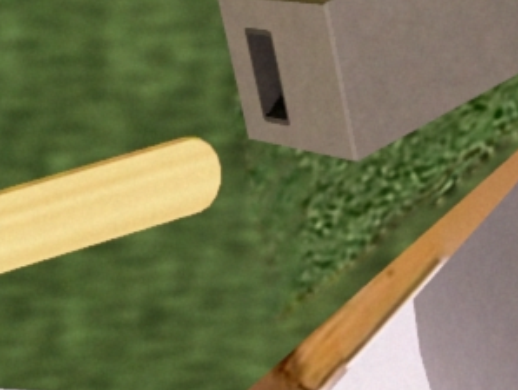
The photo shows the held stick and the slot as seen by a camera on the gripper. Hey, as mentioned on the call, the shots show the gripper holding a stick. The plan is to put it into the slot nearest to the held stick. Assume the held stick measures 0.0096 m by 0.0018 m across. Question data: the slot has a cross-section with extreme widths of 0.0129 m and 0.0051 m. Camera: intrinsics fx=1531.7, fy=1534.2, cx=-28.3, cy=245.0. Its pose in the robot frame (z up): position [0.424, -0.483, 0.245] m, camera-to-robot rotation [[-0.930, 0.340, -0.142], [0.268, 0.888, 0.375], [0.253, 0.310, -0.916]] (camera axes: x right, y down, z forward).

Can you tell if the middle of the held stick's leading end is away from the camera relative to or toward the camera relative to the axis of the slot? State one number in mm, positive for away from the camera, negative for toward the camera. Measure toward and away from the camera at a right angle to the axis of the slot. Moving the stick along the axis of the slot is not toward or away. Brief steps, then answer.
Leading end at (217,166), slot at (267,76)
Gap along the axis ≈ 25.1 mm
Pushed straight in, it lands at (360,92)
Its miss has a component of 76.2 px toward the camera
Scale that way ≈ 4.5 px/mm
Offset = 76.2 / 4.5 = 16.9 mm
=> -16.9
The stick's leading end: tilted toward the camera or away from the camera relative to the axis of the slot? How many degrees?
toward, 3°
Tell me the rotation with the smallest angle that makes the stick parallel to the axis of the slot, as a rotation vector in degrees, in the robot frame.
[-2, -7, 7]
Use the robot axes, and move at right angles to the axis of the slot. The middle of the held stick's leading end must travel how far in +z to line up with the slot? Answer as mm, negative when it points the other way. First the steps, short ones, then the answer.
Move down in the image ≈ -7.7 mm, along [-0.12, 0.91, 0.40]
Move away from the camera ≈ 16.9 mm, along [0.26, 0.41, -0.87]
z: -7.7 × 0.4 + 16.9 × -0.87 = -17.8 mm
=> -17.8
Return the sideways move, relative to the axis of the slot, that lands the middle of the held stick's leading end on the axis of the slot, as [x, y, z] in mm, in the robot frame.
[5.3, 0.0, -17.8]
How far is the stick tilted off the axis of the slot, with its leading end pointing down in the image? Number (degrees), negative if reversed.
10
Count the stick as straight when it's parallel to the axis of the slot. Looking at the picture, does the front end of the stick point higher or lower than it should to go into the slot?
lower
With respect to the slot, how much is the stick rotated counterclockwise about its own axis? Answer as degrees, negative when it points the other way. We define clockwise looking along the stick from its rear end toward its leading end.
1
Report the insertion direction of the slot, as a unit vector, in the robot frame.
[-0.96, 0.00, -0.28]
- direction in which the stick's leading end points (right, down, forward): [0.90, -0.27, 0.33]
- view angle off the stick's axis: 61°
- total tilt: 10°
